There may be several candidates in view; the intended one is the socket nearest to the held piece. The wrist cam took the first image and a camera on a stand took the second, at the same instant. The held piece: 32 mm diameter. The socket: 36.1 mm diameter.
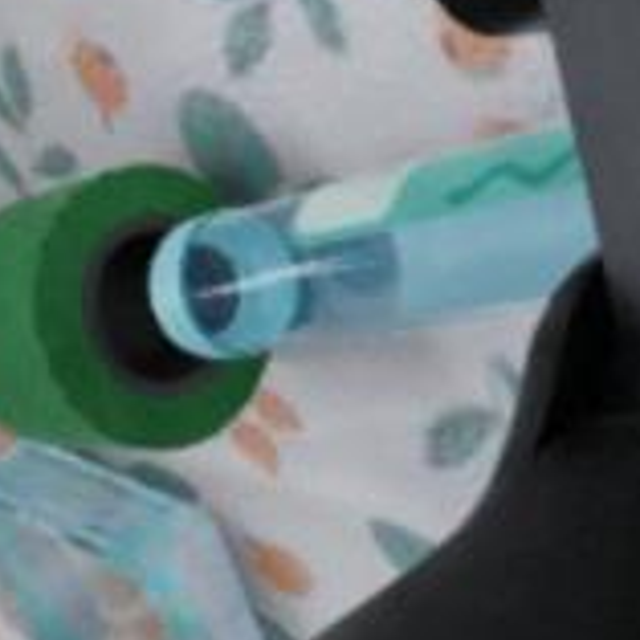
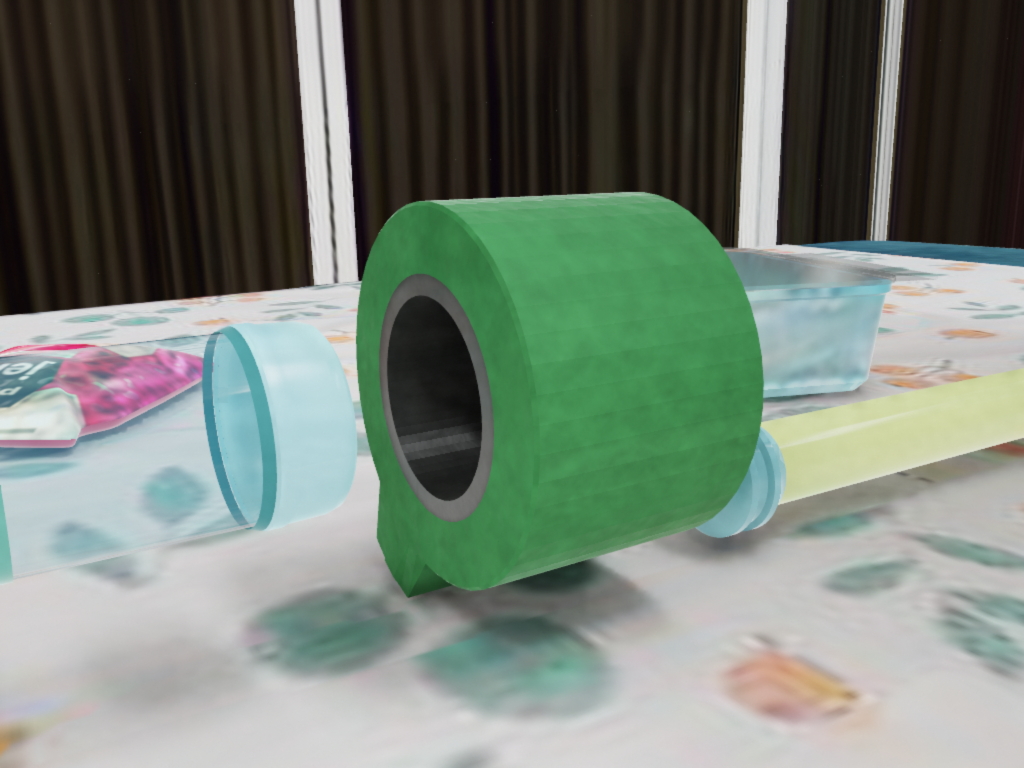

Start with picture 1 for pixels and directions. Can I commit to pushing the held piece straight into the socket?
No. Move the held piece 2.2 mm toward the bottom of the picture and 2.2 mm away from the viewer. Then guide it straight in.
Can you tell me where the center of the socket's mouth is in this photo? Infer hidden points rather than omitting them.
[161, 305]
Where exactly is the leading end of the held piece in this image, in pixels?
[204, 289]
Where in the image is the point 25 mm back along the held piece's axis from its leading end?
[274, 276]
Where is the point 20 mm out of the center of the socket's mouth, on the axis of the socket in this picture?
[212, 298]
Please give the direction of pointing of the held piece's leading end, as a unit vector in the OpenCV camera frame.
[-0.66, 0.24, 0.72]
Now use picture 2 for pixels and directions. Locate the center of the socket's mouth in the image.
[430, 398]
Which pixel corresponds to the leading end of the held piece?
[322, 415]
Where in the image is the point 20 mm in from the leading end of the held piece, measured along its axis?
[195, 436]
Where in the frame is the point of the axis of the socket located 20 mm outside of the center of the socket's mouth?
[320, 416]
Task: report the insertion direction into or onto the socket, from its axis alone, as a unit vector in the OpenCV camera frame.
[0.85, -0.14, 0.51]
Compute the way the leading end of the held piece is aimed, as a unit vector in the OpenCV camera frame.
[0.84, -0.14, 0.52]
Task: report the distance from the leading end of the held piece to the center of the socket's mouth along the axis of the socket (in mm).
20.8
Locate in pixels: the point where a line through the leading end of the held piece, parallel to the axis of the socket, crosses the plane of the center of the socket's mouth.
[437, 396]
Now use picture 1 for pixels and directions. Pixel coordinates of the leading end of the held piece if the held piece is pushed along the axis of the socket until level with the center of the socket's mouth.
[152, 297]
